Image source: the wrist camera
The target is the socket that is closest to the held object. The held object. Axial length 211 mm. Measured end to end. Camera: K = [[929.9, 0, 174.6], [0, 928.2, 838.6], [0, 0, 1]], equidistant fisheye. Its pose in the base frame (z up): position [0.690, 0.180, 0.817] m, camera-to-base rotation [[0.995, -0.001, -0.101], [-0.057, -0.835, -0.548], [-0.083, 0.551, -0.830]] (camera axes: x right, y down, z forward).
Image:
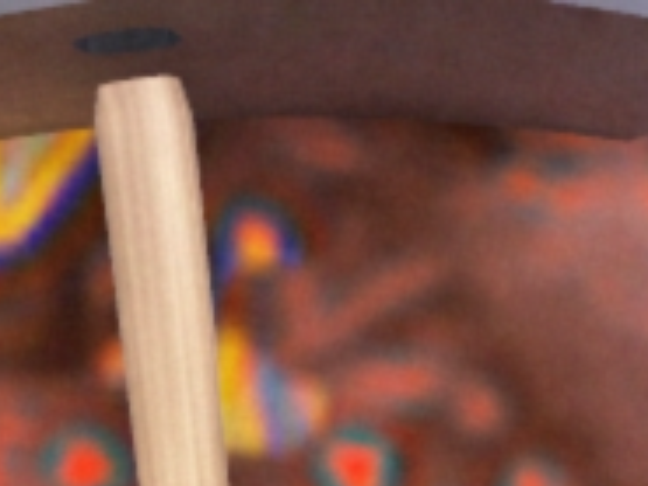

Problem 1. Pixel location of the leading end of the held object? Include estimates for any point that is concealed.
(140, 83)
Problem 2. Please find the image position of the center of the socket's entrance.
(126, 41)
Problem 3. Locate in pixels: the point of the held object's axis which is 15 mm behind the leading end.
(168, 335)
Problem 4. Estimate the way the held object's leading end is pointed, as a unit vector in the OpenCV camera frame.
[-0.10, -0.79, -0.60]
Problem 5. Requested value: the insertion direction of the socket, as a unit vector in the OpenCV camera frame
[-0.06, -0.83, -0.55]
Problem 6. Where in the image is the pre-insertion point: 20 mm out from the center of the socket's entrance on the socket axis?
(148, 367)
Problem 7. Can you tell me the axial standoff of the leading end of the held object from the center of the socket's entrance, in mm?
3 mm
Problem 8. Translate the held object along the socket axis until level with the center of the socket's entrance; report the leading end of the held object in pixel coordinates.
(136, 33)
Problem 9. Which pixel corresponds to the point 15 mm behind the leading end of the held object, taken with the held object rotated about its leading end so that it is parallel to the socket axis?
(156, 337)
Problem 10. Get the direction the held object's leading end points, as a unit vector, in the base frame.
[-0.04, 1.00, 0.07]
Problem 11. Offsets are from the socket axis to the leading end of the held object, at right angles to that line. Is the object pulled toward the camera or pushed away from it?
pulled
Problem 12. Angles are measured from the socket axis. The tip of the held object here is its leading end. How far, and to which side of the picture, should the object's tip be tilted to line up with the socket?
3° to the right
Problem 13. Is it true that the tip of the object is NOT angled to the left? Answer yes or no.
no
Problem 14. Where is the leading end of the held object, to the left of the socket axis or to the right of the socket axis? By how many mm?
right, 1 mm
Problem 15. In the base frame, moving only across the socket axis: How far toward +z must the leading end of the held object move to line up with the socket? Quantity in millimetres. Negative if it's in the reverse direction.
-1
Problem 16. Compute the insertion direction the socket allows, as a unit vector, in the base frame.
[0.00, 1.00, 0.00]
